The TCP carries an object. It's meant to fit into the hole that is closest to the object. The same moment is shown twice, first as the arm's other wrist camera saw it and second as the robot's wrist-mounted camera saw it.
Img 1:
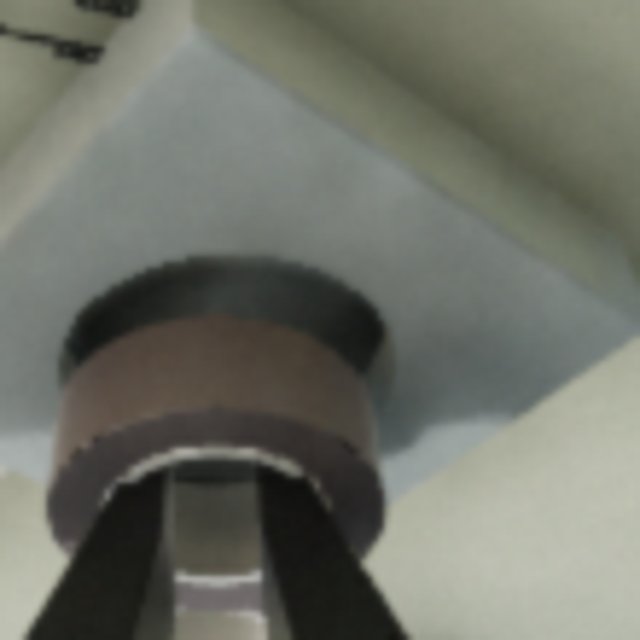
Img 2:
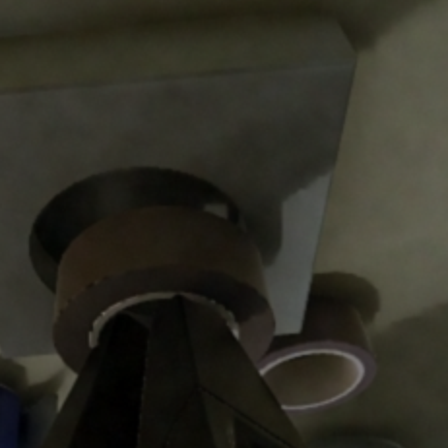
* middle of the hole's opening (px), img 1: (226, 378)
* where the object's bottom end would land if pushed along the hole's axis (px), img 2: (159, 274)
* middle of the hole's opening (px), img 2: (139, 251)
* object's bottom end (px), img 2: (160, 279)
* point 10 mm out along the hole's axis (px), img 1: (229, 440)

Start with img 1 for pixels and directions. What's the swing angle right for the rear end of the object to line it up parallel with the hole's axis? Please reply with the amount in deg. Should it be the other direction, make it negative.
0.8
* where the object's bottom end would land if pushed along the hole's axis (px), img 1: (214, 419)
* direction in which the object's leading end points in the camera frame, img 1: [0.02, -0.69, 0.73]

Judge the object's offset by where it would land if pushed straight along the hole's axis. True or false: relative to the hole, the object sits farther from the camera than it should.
True
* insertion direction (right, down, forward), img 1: [0.00, -0.70, 0.72]
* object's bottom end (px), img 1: (214, 426)
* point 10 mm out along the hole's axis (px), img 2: (141, 291)

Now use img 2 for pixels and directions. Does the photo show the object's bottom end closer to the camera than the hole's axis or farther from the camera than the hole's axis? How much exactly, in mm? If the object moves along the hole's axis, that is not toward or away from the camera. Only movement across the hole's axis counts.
7 mm farther

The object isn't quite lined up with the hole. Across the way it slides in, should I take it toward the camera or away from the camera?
toward

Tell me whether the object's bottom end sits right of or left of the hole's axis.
right
